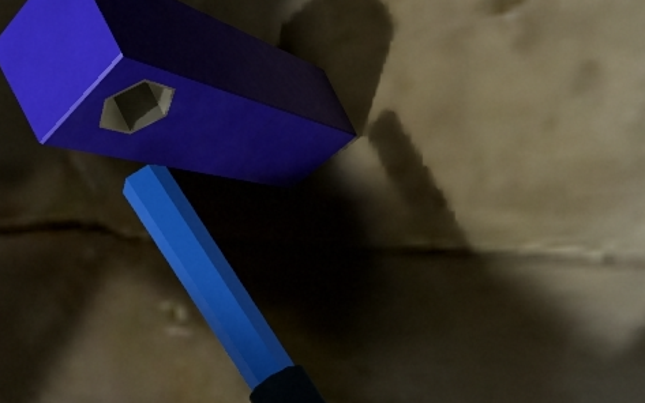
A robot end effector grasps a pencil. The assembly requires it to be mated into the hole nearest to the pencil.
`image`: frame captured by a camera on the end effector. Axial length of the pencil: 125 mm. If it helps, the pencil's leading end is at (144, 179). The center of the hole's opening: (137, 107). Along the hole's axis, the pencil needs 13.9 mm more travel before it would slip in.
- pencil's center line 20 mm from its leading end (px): (203, 269)
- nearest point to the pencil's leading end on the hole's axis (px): (170, 172)
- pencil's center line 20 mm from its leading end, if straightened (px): (193, 274)
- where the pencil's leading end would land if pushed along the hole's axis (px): (110, 113)
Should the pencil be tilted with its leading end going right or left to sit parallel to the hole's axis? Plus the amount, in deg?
5.7° right
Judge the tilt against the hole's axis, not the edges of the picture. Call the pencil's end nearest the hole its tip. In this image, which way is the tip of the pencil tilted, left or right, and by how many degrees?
Left, 5.7 degrees
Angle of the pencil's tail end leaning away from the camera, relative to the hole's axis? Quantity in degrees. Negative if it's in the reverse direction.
1.5
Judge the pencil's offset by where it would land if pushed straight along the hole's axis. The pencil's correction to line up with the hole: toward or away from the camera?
Away
